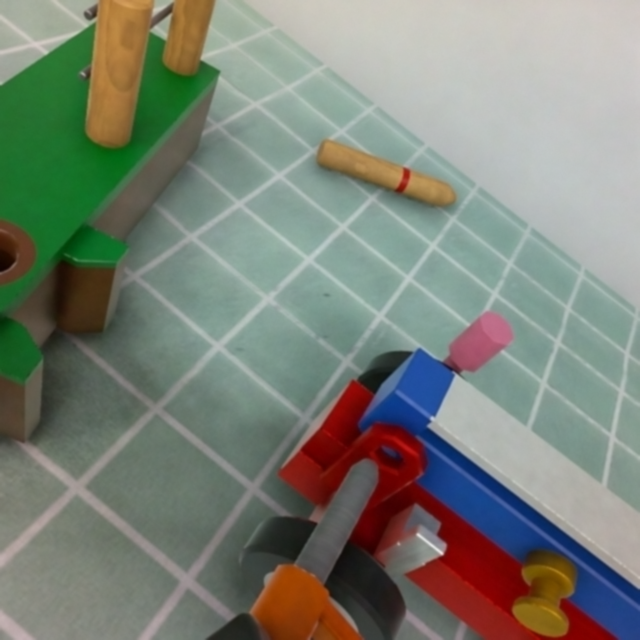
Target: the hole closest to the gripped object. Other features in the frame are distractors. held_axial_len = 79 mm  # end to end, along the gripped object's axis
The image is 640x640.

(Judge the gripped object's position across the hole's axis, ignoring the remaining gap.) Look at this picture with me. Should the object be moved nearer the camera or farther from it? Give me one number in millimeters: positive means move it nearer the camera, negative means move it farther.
-3 mm

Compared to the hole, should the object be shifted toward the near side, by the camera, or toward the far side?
Toward the far side, 3 mm.

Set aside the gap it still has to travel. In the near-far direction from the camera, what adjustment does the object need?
Move it farther from the camera.

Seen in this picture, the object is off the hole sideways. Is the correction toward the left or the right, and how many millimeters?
Toward the right, 4 mm
